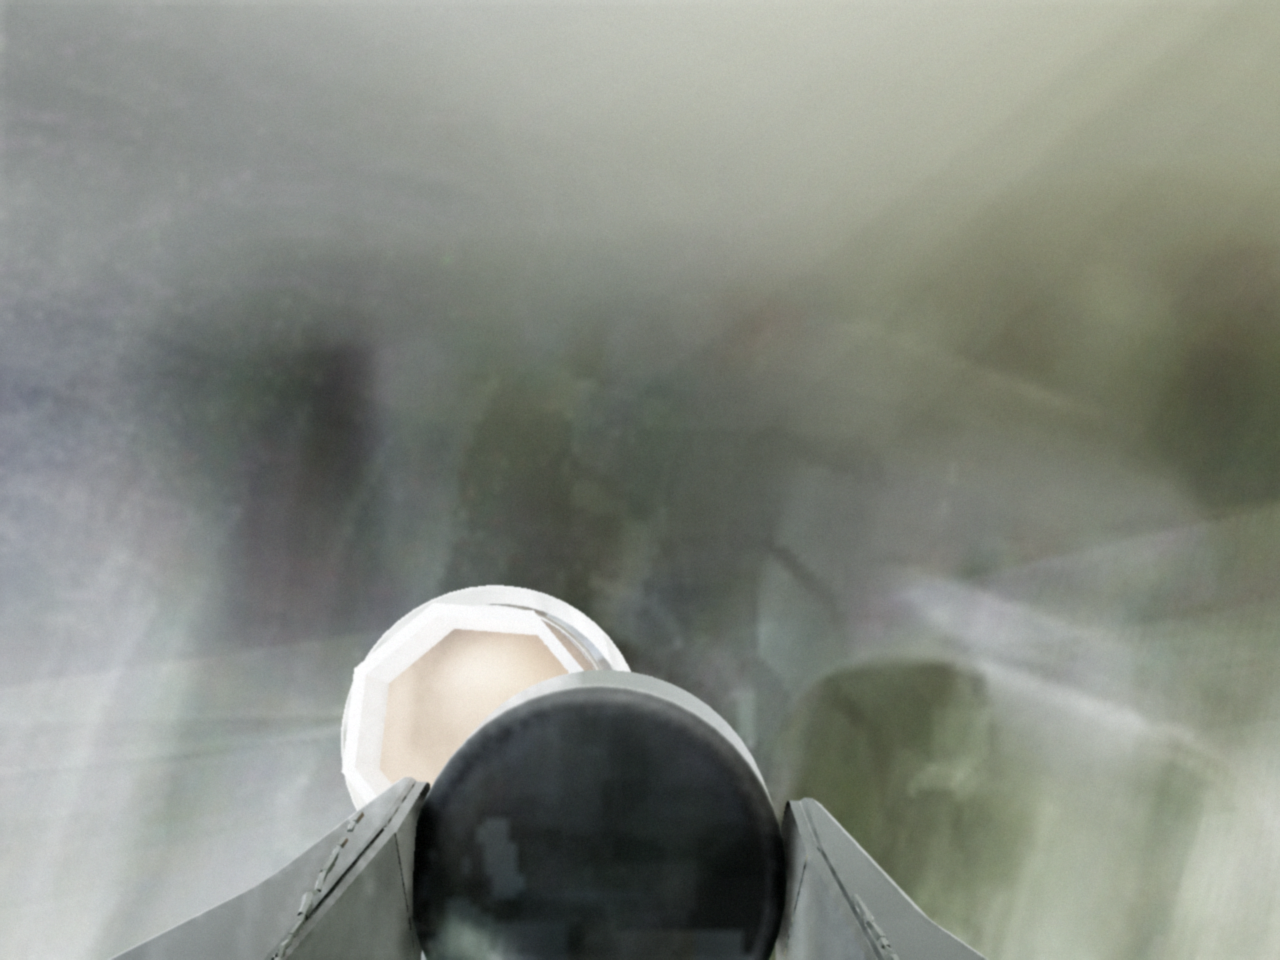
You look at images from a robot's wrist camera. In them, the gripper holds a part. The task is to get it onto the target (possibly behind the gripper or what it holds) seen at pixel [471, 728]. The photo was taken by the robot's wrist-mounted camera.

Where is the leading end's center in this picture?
[604, 840]
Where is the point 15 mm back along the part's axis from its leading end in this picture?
[598, 871]
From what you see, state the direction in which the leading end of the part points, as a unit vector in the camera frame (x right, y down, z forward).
[0.01, 0.05, 1.00]
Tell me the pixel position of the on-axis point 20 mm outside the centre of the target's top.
[449, 722]
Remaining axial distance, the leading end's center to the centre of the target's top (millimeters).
Unclear when looking along the axis: probably 6 to 24 mm. A side view would help.
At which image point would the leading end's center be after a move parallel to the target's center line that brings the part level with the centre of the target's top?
[606, 836]
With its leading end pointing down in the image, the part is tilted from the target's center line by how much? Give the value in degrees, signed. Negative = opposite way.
-9
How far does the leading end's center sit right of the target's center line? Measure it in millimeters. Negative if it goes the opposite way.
+15.8
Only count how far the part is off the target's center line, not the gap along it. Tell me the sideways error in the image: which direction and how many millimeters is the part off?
Right, 15.8 mm
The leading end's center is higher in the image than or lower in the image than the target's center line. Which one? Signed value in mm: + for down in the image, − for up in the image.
+12.3
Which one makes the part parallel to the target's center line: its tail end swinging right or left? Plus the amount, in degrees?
right, 1°
